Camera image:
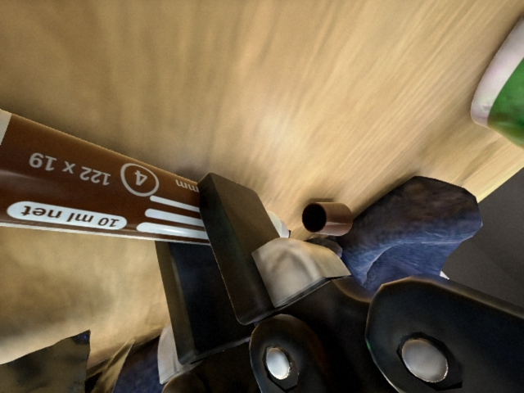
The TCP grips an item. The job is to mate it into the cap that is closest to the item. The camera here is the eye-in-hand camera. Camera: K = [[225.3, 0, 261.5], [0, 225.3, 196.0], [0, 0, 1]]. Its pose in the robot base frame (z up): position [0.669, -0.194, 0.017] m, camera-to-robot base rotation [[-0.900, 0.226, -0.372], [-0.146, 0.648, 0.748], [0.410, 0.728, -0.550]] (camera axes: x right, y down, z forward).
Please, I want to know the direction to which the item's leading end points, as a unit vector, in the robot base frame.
[-0.76, 0.65, -0.01]

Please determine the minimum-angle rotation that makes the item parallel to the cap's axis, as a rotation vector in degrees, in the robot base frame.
[0, 1, 14]

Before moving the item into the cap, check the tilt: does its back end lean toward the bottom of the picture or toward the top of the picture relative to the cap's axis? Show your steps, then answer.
Leading end at (289, 234)
50 mm back along its center line: (214, 216)
If it were straight, that would be at (194, 237)
The difference has a component of 21.2 px toward the top of the picture
At about 3.05 px/mm, that's 21.2 / 3.05 = 7.0 mm
Its back end leans asin(7.0 / 50) = 8° that way, so its leading end points toward the bottom of the picture
So: up

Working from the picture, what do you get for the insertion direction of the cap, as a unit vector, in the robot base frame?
[-0.89, 0.45, 0.00]

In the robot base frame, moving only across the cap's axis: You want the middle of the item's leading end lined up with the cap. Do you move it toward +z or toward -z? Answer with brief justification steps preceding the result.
Move toward the bottom of the picture ≈ -8.5 mm, along [0.28, 0.55, 0.79]
Move away from the viewer ≈ -7.0 mm, along [0.36, 0.70, -0.62]
z: -8.5 × 0.79 + -7.0 × -0.62 = -2.4 mm
So: -z

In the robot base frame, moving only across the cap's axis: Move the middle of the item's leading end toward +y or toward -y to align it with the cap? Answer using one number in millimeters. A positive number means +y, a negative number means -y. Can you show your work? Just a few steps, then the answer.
Move toward the bottom of the picture ≈ -8.5 mm, along [0.28, 0.55, 0.79]
Move away from the viewer ≈ -7.0 mm, along [0.36, 0.70, -0.62]
y: -8.5 × 0.55 + -7.0 × 0.7 = -9.6 mm
So: -9.6

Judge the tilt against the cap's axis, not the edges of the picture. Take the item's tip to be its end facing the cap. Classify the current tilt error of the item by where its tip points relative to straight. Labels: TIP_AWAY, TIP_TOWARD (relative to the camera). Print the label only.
TIP_AWAY

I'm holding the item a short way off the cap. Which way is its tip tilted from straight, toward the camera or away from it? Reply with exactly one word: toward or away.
away

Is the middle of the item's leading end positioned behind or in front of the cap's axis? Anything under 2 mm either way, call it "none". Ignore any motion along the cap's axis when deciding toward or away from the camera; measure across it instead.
behind

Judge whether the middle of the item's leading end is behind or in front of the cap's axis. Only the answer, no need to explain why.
behind
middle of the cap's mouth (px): (313, 217)
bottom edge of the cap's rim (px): (313, 231)
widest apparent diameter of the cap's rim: 28 px
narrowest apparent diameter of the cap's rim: 23 px
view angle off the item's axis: 30°
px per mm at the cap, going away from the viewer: 1.7
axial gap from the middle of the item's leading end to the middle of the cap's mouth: 10.2 mm
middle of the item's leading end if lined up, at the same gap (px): (301, 216)
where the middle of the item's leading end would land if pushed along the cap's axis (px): (302, 234)
